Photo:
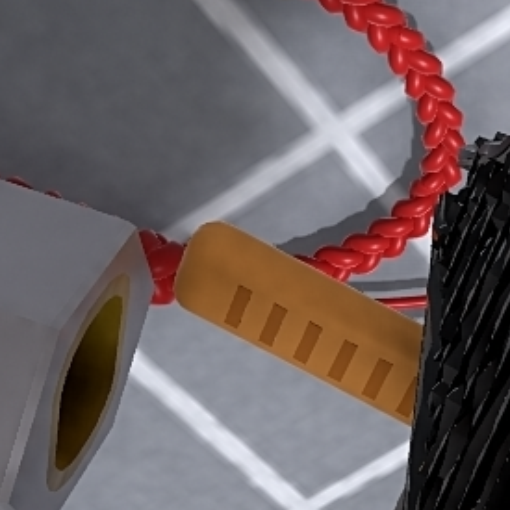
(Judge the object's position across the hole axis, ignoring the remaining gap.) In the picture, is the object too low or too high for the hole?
It's too high in the picture.
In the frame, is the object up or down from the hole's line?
It's up from the line in the frame.
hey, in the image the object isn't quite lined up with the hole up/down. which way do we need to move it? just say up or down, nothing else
down
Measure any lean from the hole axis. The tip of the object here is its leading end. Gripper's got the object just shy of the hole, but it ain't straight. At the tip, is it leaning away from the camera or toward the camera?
Toward
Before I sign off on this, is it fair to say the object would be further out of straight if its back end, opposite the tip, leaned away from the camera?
Yes
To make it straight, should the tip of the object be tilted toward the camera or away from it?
The tip should be tilted 3° away from the camera.
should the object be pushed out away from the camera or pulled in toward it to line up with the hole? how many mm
pulled in toward the camera, 3.2 mm
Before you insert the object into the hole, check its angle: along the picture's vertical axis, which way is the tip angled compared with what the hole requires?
Up
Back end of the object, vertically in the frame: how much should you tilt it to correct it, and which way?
9°, up
